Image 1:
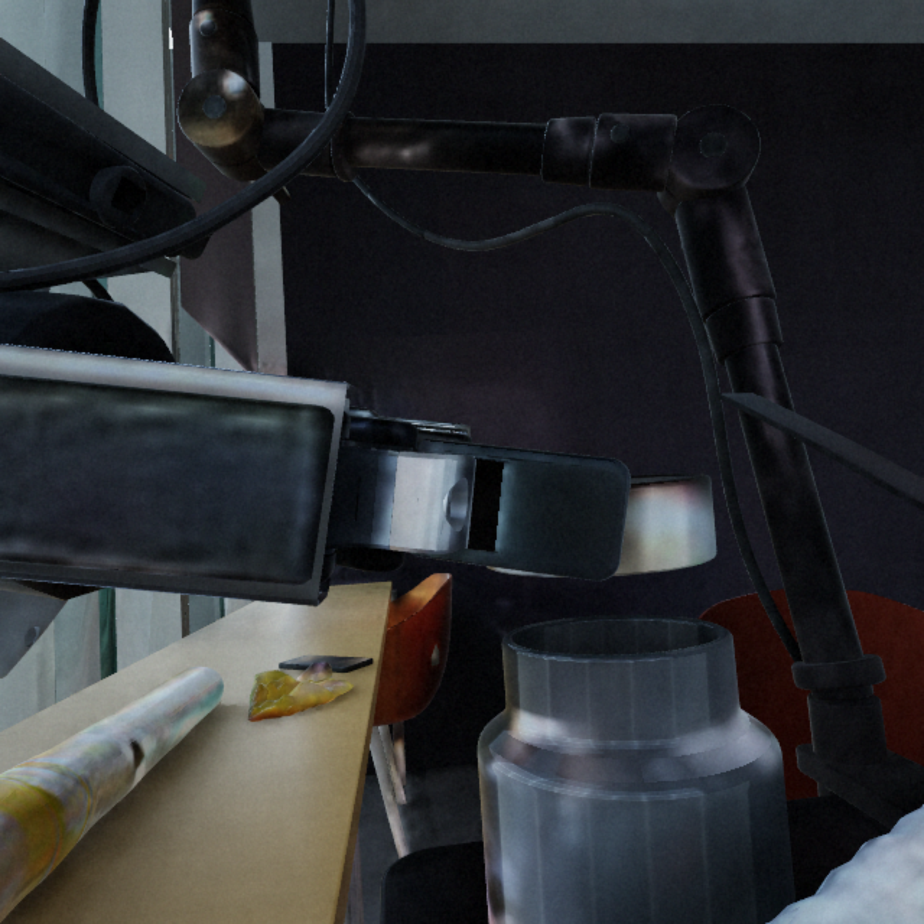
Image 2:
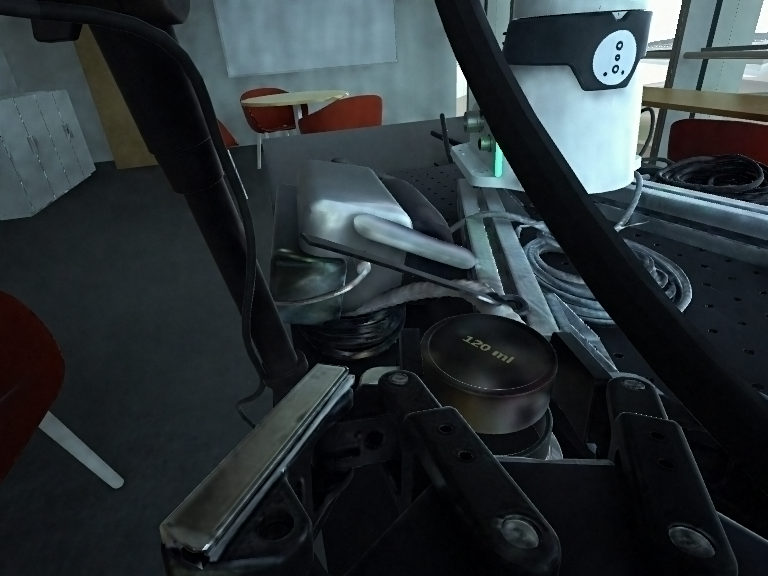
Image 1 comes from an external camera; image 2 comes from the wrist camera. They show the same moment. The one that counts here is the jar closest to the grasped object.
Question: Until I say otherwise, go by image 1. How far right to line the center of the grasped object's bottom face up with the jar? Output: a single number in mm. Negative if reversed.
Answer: 2.0

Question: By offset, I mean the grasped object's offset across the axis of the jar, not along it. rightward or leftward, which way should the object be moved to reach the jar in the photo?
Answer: rightward

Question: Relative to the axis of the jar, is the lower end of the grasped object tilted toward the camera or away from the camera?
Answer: away

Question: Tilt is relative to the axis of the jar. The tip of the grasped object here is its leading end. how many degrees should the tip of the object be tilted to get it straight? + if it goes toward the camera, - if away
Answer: +4.7°

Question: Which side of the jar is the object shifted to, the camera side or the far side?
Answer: The far side, 4.3 mm.

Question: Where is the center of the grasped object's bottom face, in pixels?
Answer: (595, 558)

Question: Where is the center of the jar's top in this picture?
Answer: (611, 630)

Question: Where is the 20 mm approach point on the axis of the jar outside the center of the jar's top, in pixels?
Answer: (603, 535)

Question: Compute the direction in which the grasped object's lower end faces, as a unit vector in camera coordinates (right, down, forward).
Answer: [0.08, 1.00, -0.01]

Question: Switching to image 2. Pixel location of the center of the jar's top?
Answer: (491, 411)

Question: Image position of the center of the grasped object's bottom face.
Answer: (482, 384)

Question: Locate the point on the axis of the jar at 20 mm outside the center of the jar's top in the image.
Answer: (493, 370)

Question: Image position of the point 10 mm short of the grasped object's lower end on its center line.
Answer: (485, 363)

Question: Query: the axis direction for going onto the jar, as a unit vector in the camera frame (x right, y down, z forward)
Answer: [0.07, 0.88, 0.47]

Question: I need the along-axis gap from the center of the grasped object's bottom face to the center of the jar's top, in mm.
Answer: 15.0

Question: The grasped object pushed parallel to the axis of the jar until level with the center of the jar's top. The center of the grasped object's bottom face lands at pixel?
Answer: (481, 414)

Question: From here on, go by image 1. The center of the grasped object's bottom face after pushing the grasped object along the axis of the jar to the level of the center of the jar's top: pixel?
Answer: (601, 627)

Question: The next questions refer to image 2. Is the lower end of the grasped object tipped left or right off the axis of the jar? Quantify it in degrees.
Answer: 4.6° left

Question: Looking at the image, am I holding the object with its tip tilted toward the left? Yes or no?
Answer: Yes

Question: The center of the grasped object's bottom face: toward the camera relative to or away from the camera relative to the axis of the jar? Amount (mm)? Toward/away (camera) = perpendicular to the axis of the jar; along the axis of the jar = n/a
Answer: 2.8 mm toward

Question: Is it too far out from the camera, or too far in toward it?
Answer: Too far in toward the camera, 2.8 mm.
